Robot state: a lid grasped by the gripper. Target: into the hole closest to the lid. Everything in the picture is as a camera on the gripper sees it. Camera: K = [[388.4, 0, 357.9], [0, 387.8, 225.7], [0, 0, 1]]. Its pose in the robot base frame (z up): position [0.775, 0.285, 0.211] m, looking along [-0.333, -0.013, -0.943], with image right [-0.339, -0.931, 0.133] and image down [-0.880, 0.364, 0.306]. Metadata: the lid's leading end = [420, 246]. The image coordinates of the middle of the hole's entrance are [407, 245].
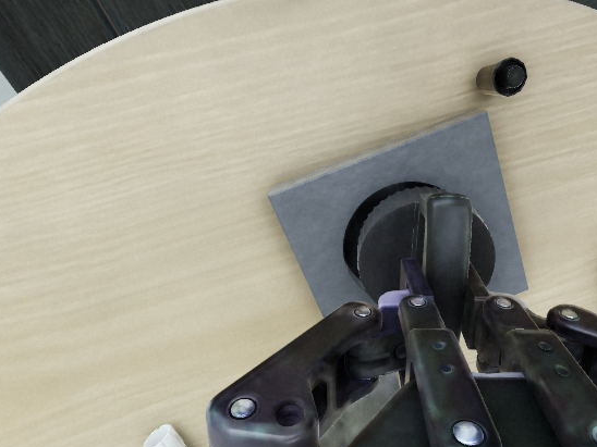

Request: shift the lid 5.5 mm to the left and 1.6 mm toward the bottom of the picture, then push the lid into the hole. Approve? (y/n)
No. Tilt the lid's rear end 8° to the right and 4° toward the top of the picture, pivoting on its leading end. Then make that move, and slide it straight in.
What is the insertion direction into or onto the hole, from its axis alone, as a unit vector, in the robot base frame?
[0.00, 0.00, -1.00]
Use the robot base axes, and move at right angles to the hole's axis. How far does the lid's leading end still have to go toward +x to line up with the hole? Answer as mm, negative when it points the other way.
0.4
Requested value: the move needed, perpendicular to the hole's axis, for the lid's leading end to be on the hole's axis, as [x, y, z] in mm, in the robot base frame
[0.4, 5.7, 0.0]
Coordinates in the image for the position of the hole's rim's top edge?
[410, 181]
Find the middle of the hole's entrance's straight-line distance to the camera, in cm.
21.9 cm
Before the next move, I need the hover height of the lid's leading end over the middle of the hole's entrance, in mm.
6.4 mm
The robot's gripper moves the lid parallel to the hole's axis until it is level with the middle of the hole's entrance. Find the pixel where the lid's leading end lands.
[417, 242]
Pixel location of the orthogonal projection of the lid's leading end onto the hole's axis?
[410, 249]
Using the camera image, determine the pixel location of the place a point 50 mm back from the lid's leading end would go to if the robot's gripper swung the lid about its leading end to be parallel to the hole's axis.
[454, 288]
